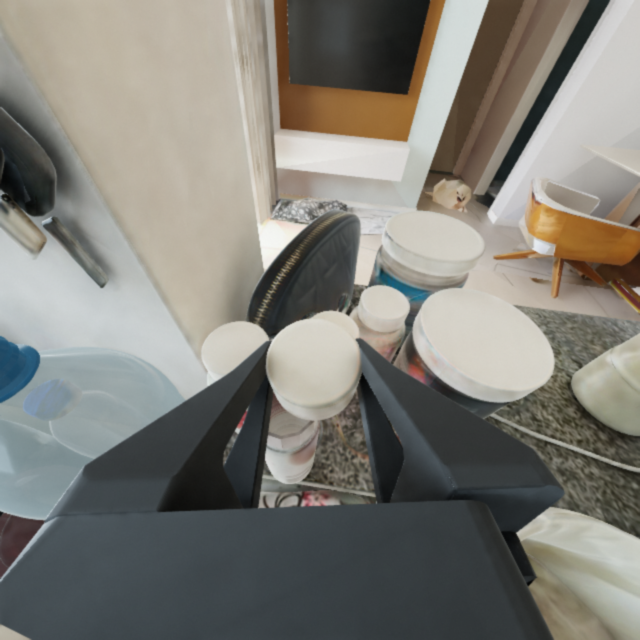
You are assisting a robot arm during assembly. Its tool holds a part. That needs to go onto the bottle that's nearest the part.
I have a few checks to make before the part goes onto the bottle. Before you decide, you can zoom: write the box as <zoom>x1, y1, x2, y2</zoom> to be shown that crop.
<zoom>220, 300, 420, 500</zoom>
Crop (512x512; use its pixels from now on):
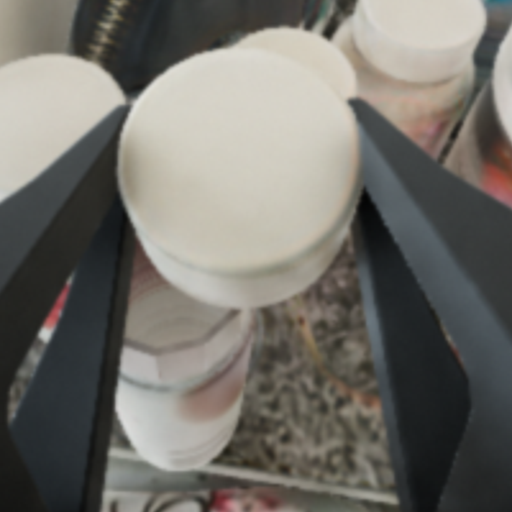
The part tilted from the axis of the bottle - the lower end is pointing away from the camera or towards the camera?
Away
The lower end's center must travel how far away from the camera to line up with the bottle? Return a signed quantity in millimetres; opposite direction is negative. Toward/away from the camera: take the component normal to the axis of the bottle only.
-6.3
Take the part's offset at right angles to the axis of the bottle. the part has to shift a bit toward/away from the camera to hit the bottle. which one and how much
toward, 6.3 mm
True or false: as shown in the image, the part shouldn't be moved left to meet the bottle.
False
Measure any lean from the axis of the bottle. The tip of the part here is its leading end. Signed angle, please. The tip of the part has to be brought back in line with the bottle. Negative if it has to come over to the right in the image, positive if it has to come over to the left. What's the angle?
3°
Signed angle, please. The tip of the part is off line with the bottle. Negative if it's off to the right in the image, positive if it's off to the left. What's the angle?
-3°
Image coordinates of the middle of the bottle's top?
(166, 261)
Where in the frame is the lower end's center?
(243, 198)
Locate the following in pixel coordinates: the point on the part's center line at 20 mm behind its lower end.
(241, 152)
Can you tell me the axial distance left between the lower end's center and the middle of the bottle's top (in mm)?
12.9 mm
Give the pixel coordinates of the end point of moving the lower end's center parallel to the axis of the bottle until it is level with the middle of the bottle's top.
(240, 228)
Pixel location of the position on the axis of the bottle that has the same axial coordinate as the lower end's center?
(163, 232)
